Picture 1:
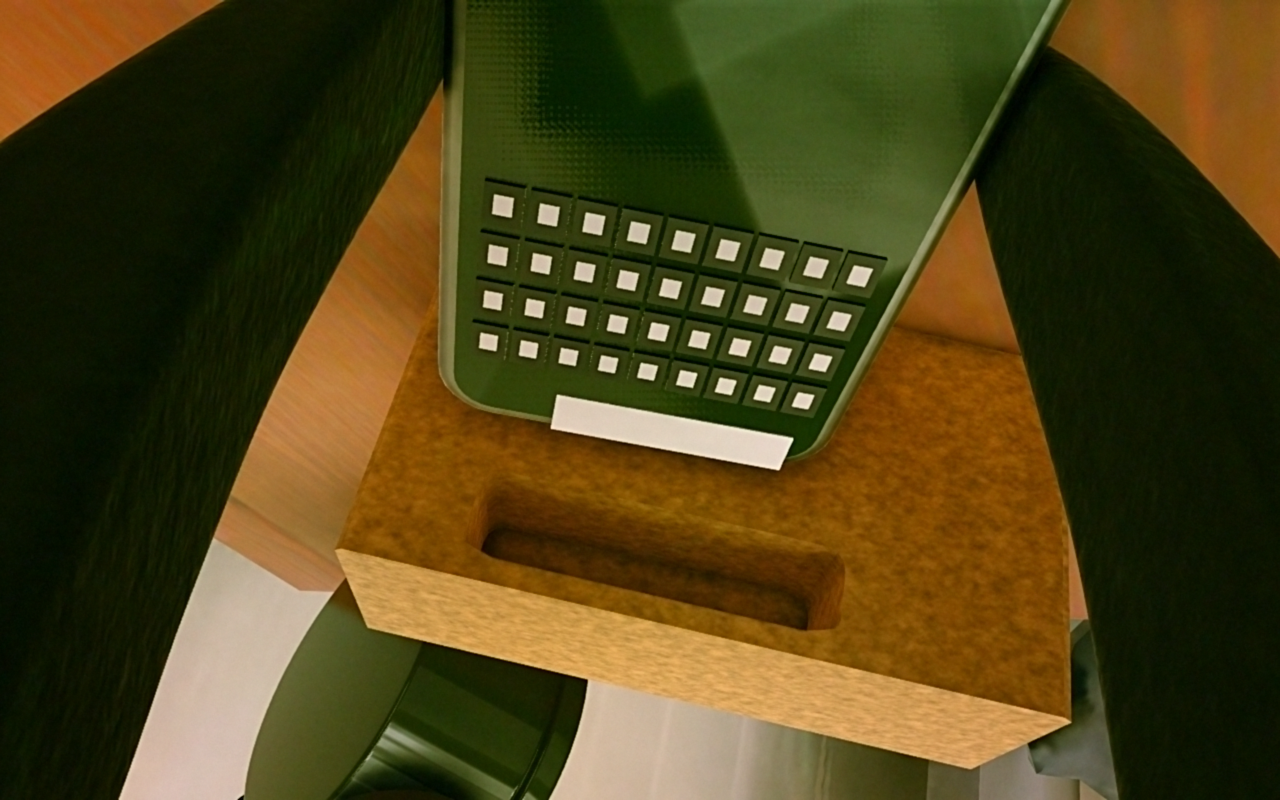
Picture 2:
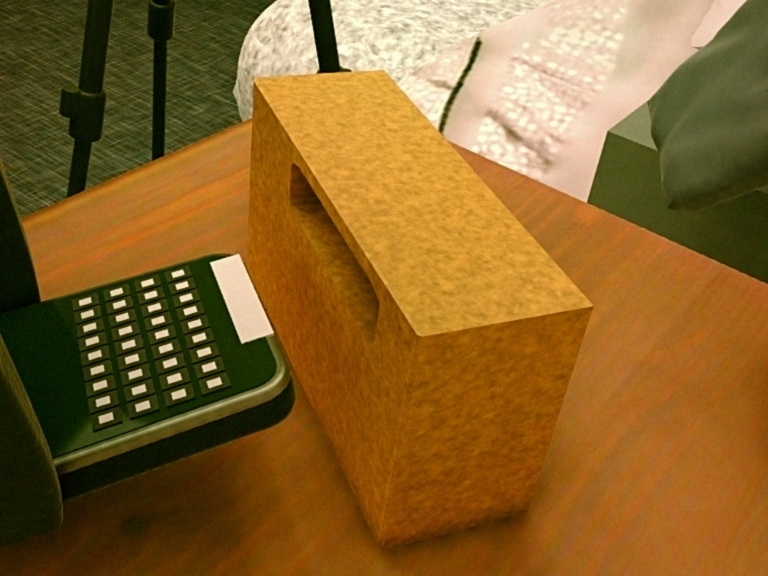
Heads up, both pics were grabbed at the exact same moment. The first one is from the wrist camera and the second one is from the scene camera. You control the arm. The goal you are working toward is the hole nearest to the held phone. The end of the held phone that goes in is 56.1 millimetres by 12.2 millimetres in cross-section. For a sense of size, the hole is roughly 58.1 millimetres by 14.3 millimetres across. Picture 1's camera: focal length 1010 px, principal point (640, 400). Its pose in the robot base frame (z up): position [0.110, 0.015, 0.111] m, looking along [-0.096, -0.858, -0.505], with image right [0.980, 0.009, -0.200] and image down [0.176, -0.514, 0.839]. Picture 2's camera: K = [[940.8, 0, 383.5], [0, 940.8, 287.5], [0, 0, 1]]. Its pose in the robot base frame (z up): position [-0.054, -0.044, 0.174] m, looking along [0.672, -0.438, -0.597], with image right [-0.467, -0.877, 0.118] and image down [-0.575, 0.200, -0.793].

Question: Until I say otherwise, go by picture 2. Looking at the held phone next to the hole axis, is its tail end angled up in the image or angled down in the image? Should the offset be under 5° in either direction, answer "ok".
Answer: Down

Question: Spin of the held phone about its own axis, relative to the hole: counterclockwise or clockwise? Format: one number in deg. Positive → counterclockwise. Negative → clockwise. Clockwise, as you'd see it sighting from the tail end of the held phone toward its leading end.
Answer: +5

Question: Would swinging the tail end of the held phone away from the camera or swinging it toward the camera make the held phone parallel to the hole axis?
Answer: Toward

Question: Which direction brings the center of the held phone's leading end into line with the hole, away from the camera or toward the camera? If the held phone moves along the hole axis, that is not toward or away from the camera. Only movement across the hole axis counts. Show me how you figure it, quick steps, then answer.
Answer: Picture 2: leading end at (269, 321), hole at (329, 246)
Picture 1: leading end at (634, 418), hole at (657, 550)
Let g be the gap along the axis, d the offset away from picture 2's camera, and s the offset downward in picture 2
s ≈ 14.8 mm
In picture 2 it looks 15.6 mm out along the axis: 0.95 g + 0.32 d - 0.01 s = 15.6
In picture 1 it looks -9.2 mm across the axis (right is positive): 0.71 d - 0.7 s = -9.2
Solving: g = 16.0 mm, d = 1.6 mm
=> Toward

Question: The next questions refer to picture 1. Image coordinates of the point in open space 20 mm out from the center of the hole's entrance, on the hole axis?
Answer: (675, 496)

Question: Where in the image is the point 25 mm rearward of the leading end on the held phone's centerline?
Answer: (665, 288)

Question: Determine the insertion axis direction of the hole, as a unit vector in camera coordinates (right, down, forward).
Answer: [-0.10, 0.49, 0.86]

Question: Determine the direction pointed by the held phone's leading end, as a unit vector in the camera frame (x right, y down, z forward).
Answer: [-0.16, 0.67, 0.72]

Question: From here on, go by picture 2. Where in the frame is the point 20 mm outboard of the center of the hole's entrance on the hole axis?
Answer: (244, 257)

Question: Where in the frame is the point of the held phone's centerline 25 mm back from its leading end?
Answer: (160, 358)

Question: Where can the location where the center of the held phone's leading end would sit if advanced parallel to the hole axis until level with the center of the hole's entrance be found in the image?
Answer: (336, 310)

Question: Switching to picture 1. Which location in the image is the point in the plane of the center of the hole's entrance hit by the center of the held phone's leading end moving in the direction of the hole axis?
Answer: (624, 466)

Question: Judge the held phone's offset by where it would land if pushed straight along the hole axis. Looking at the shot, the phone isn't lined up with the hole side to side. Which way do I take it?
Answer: Right

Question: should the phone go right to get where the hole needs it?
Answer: yes

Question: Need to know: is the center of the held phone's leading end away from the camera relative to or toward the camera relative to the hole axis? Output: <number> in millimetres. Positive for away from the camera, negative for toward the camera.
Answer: +12.4

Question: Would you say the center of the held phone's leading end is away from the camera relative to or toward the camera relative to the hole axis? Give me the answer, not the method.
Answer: Away
